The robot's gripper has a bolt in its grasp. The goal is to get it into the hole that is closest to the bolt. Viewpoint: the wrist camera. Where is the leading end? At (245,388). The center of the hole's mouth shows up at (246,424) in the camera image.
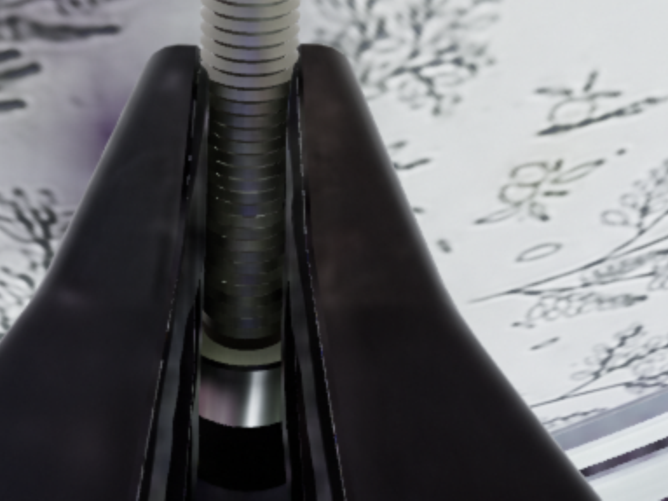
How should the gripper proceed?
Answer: Swing the bolt's back end 19.3 deg toward the viewer, pivoting on its leading end. Then push it straight in.
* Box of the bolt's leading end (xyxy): [176, 347, 314, 432]
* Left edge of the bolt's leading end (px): (175,386)
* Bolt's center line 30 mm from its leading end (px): (248,122)
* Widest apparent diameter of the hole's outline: 159 px
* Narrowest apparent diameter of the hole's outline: 130 px
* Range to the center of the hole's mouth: 12.3 cm
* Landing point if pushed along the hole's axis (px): (245,421)
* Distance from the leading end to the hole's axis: 0.4 mm
